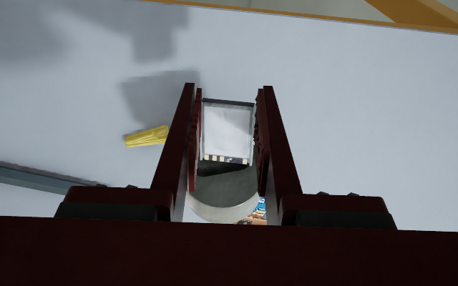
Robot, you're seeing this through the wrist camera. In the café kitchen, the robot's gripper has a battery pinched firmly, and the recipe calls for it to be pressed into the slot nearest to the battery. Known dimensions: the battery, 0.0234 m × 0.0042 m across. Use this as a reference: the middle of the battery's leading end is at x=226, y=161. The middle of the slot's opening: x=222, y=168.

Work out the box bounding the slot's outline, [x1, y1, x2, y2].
[195, 159, 249, 176]
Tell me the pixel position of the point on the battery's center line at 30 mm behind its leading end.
x=227, y=104
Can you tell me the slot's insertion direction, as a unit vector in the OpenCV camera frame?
[-0.01, 0.48, 0.88]
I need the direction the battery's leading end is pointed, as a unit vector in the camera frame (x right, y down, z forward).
[-0.03, 0.81, 0.59]
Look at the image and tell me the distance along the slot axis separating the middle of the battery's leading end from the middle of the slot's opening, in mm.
7.5 mm
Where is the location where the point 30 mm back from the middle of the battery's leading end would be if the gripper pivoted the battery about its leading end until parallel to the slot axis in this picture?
x=226, y=127
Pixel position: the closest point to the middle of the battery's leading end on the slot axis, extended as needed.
x=222, y=160
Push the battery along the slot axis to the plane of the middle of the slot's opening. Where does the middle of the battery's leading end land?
x=226, y=168
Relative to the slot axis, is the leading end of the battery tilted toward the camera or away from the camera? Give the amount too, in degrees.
Toward, 25.6°
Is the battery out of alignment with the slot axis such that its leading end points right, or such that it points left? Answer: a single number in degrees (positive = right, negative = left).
-0.9
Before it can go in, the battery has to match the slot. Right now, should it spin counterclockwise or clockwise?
counterclockwise
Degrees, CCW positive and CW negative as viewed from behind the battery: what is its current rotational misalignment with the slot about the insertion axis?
-20.7°
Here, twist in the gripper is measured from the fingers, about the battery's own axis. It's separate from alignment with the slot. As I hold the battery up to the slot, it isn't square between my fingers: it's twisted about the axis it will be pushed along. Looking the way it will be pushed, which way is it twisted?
Clockwise
